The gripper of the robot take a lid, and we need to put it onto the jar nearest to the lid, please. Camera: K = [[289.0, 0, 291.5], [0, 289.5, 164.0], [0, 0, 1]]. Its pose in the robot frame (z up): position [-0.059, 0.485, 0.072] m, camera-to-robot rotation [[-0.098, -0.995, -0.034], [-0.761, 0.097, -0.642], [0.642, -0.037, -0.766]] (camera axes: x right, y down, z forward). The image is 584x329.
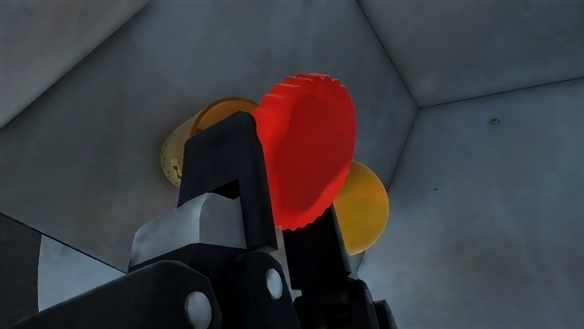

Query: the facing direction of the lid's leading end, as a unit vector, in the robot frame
[0.32, 0.14, -0.94]

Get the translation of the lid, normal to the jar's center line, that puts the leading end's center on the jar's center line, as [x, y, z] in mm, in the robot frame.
[2.6, 1.6, 0.0]

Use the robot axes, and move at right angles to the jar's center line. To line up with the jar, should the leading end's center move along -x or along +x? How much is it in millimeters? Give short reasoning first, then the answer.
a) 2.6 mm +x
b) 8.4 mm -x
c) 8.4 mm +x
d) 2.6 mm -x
Move down in the image ≈ -2.6 mm, along [-1.00, -0.03, 0.00]
Move farther from the camera ≈ -1.5 mm, along [0.03, -1.00, 0.00]
x: -2.6 × -1.0 + -1.5 × 0.03 = 2.6 mm
Answer: a

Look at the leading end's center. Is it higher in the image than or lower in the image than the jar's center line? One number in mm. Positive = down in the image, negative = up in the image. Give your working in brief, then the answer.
Leading end at (297, 151), jar at (242, 151)
Gap along the axis ≈ 32.5 mm
Pushed straight on, it lands at (246, 156)
Its miss has a component of 6.3 px down in the image
Scale that way ≈ 2.4 px/mm
Offset = 6.3 / 2.4 = 2.6 mm
Answer: +2.6

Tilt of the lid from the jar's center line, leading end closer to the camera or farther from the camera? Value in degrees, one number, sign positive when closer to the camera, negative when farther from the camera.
+8

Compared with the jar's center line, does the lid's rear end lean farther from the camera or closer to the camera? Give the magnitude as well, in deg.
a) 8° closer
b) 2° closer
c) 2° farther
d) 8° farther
d

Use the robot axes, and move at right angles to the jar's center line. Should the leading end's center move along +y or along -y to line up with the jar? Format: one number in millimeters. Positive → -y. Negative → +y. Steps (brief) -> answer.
Move down in the image ≈ -2.6 mm, along [-1.00, -0.03, 0.00]
Move farther from the camera ≈ -1.5 mm, along [0.03, -1.00, 0.00]
y: -2.6 × -0.03 + -1.5 × -1.0 = 1.6 mm
Answer: -1.6

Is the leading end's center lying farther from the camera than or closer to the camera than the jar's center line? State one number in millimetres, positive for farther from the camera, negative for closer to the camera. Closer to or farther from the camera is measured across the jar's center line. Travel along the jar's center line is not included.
+1.5

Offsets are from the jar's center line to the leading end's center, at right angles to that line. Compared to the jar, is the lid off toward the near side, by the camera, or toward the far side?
Toward the far side, 1.5 mm.

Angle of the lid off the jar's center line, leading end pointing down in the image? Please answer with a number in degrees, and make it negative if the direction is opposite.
-19

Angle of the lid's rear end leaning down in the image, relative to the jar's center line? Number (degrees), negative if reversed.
+19

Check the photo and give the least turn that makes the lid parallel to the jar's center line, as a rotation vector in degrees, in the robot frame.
[-8, 19, 0]
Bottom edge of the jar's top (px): (250, 204)
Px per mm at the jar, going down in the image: 2.4
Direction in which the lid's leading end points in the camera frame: [-0.74, -0.27, 0.62]
